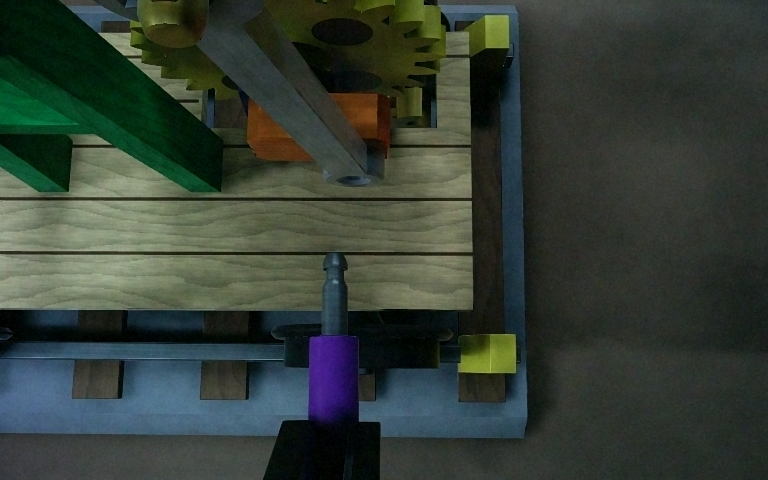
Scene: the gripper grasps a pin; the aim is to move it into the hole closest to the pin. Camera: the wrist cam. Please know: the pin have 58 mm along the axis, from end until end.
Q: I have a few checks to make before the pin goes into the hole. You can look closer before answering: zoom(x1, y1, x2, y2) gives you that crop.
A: zoom(200, 110, 480, 390)
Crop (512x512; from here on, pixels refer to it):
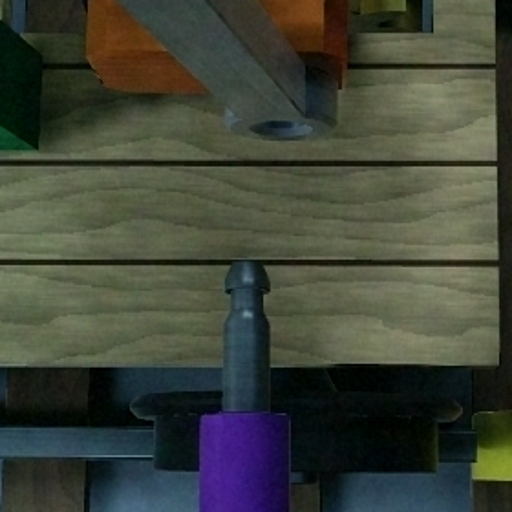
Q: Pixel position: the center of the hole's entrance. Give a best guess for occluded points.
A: (280, 128)
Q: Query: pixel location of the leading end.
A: (247, 263)
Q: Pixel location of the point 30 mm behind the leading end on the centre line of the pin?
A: (245, 499)
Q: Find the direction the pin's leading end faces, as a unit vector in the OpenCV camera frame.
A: [-0.01, -0.97, 0.24]
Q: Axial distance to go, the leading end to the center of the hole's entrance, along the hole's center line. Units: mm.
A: 18.1 mm
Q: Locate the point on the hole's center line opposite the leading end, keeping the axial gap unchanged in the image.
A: (279, 264)
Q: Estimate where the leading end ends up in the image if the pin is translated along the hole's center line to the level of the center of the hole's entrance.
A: (249, 127)
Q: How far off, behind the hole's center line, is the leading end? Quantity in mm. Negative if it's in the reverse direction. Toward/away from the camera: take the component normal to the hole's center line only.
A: -0.3
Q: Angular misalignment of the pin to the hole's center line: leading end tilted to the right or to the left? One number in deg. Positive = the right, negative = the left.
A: -0.4
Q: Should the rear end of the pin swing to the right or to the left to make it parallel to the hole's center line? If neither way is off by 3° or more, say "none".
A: none
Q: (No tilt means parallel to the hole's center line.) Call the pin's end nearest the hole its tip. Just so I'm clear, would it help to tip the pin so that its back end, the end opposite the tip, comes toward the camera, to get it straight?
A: No
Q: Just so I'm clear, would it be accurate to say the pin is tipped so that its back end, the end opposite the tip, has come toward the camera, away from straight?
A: Yes
